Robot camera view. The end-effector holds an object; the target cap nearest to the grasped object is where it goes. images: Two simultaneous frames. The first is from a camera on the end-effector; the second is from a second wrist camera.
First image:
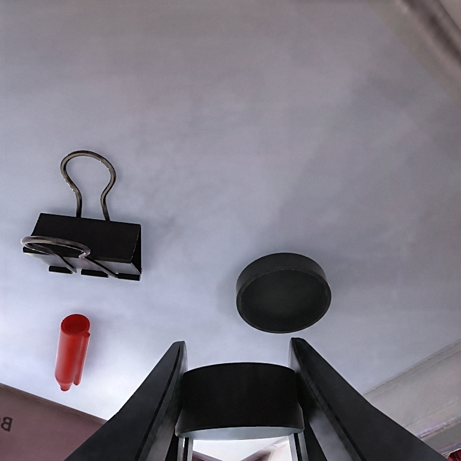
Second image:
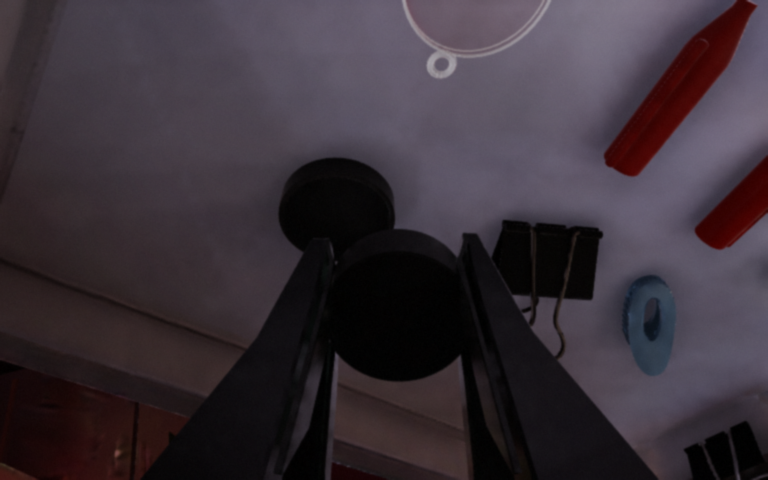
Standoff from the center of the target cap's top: 26 mm
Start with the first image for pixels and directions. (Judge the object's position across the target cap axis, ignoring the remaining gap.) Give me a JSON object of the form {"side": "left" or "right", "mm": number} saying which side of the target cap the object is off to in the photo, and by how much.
{"side": "left", "mm": 16}
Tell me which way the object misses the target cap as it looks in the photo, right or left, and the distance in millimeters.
Left, 16 millimeters
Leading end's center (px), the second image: [398, 291]
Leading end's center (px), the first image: [237, 377]
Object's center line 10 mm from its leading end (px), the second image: [398, 313]
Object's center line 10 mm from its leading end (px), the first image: [239, 420]
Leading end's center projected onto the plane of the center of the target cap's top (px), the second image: [394, 217]
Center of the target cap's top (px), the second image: [336, 221]
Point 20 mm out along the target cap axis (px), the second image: [332, 275]
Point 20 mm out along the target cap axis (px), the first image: [292, 355]
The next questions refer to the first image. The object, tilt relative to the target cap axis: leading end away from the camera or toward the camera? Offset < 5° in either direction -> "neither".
Toward
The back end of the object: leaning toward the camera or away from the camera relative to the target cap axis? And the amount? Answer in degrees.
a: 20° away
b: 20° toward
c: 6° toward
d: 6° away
a
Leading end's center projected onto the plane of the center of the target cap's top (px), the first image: [236, 304]
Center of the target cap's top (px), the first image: [283, 303]
